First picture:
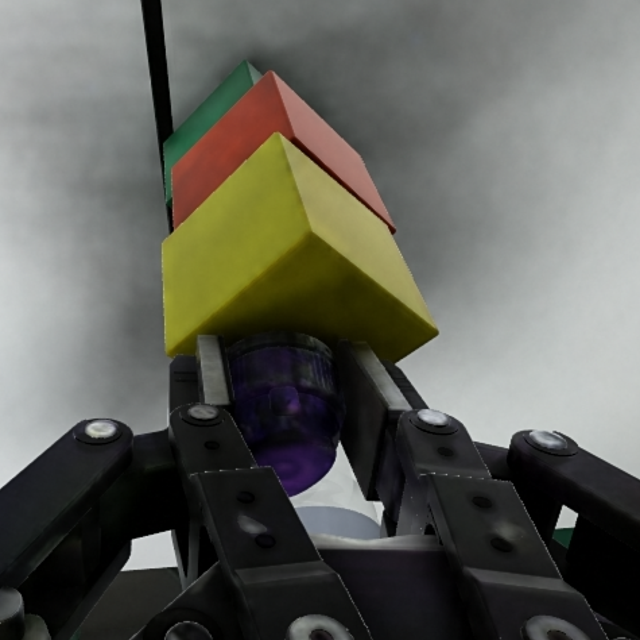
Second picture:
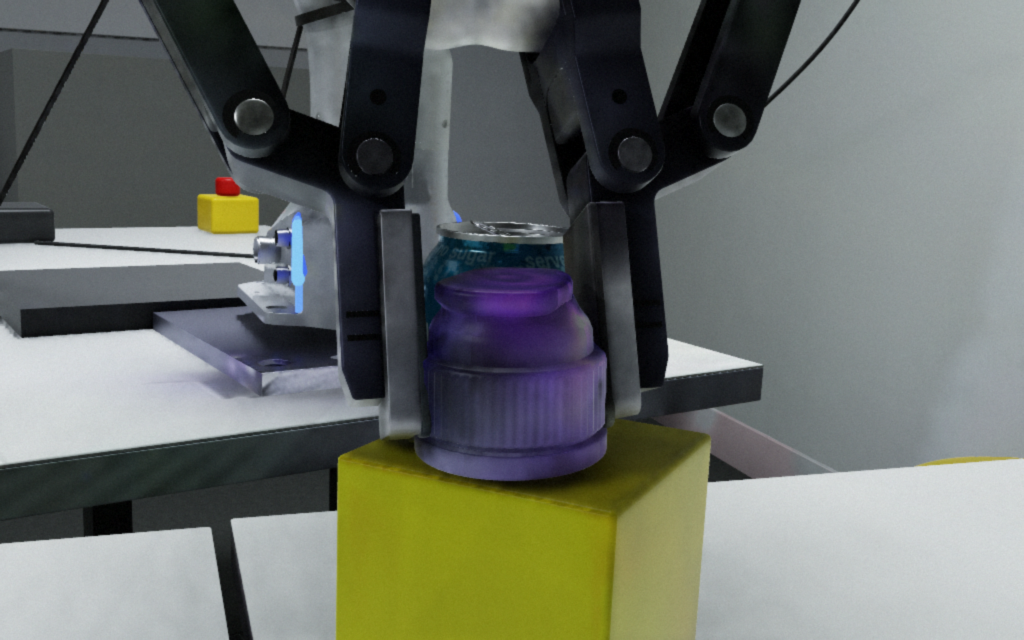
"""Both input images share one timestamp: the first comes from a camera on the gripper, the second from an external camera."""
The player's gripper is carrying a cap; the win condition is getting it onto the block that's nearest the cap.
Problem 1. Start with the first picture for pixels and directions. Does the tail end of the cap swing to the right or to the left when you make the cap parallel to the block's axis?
Right

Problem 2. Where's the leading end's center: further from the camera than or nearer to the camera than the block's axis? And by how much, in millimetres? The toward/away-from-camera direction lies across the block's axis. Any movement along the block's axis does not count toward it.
Further, 5.9 mm

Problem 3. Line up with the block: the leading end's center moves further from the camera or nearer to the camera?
Nearer
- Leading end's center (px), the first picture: [274, 373]
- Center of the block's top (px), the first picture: [302, 345]
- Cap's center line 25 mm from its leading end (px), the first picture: [285, 455]
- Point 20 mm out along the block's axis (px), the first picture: [318, 406]
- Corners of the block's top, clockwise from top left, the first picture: [163, 356], [310, 230], [442, 334], [295, 432]
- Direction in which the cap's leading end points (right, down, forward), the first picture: [0.01, -0.69, 0.73]
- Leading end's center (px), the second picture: [510, 446]
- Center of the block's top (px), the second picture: [535, 443]
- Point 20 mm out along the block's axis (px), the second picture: [541, 331]
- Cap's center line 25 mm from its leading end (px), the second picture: [510, 299]
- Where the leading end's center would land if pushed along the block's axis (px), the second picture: [510, 458]
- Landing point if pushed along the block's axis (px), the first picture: [273, 368]
